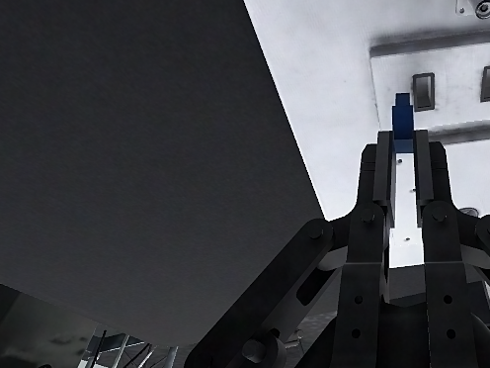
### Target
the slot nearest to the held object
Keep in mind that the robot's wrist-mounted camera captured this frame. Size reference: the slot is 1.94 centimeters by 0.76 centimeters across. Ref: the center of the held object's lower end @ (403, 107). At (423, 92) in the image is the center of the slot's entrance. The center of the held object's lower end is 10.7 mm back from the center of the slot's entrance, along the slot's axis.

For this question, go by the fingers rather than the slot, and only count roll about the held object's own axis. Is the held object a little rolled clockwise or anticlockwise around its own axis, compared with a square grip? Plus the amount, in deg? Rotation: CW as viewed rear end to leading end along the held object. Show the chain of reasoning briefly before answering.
Across its leading end, its midline runs from (396, 107) to (410, 106)
Square in the fingers, that would run from (396, 107) to (410, 106)
So it's rolled about 0°
Answer: 0°
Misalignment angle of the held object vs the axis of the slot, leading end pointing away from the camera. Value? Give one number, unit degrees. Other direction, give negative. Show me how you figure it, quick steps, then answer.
Leading end at (403, 107)
20 mm back along its center line: (403, 136)
If it were straight, that would be at (408, 134)
The difference has a component of 1.7 px further from the camera
At about 1.59 px/mm, that's 1.7 / 1.59 = 1.1 mm
Its rear end leans asin(1.1 / 20) = 3° that way, so its leading end points nearer to the camera
Answer: -3
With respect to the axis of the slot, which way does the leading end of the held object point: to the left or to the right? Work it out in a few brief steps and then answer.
Leading end at (403, 107)
20 mm back along its center line: (403, 136)
If it were straight, that would be at (408, 134)
The difference has a component of 5.3 px to the left
At about 2.19 px/mm, that's 5.3 / 2.19 = 2.4 mm
Its rear end leans asin(2.4 / 20) = 7° that way, so its leading end points to the right
Answer: Right
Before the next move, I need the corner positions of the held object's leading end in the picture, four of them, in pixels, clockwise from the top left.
(395, 93), (409, 92), (411, 119), (398, 120)
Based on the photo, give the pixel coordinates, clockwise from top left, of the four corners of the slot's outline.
(415, 78), (430, 76), (431, 106), (417, 108)
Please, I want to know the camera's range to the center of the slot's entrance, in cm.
19.2 cm
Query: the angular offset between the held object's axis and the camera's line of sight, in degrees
43°
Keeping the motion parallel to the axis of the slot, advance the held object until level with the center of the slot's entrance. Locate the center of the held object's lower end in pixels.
(401, 94)
